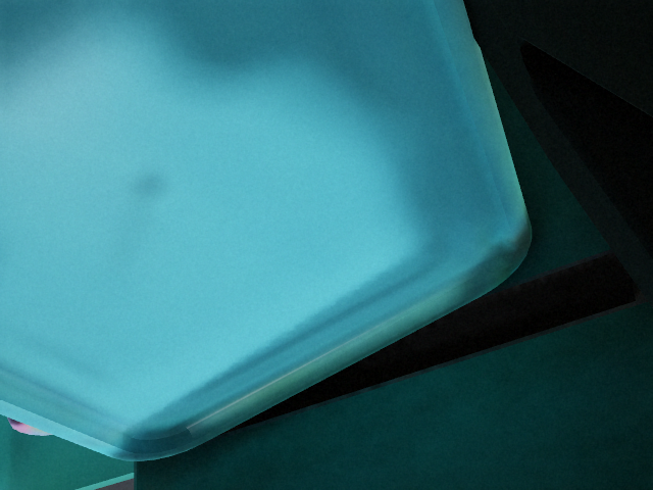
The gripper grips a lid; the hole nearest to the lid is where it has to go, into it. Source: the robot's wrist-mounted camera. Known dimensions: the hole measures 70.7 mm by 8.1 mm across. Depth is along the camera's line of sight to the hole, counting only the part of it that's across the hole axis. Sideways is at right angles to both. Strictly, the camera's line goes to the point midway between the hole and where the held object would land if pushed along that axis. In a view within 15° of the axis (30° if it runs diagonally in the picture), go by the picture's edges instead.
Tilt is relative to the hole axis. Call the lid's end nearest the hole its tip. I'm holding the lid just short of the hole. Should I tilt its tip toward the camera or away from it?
Toward the camera.

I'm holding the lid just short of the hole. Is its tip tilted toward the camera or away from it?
Away from the camera.

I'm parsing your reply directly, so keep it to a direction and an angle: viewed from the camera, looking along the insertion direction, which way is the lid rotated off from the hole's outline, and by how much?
counterclockwise 12°

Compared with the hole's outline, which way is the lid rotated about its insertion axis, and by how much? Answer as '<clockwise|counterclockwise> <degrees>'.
counterclockwise 12

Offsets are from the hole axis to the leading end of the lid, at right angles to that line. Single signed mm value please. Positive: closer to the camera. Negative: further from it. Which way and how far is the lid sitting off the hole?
-6.3

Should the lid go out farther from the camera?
No

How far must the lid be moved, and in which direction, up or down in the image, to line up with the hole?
7.7 mm up

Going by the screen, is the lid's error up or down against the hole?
The error is down on the screen.
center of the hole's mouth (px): [399, 350]
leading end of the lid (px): [333, 356]
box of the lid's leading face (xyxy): [169, 250, 513, 460]
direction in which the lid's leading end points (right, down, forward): [0.35, 0.45, 0.82]
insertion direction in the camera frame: [0.41, 0.48, 0.78]
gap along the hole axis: 2.1 mm
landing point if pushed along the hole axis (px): [338, 361]
